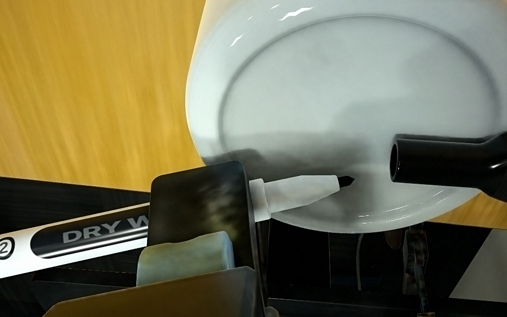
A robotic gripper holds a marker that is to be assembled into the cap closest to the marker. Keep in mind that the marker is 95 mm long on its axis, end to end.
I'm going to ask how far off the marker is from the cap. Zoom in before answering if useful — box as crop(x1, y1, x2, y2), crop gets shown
crop(180, 60, 410, 290)
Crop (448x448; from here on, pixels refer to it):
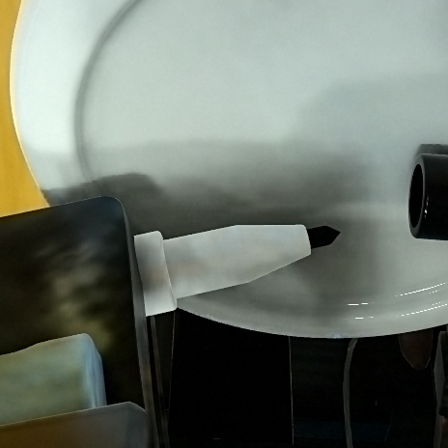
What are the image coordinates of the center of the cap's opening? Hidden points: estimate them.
(416,195)
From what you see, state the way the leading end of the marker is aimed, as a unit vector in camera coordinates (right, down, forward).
[0.97, -0.22, -0.06]
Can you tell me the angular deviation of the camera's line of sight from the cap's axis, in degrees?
78.9°
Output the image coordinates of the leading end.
(340,232)
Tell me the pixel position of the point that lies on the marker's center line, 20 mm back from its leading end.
(177,268)
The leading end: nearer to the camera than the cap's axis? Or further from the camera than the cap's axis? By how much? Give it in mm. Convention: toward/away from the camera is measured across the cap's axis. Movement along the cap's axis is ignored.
Further, 2.8 mm
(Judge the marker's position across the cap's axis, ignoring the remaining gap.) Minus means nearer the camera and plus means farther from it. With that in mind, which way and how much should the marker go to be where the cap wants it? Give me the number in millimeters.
-2.8 mm
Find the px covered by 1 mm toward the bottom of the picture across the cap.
8.6
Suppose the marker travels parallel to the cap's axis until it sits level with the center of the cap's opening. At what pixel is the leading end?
(408,236)
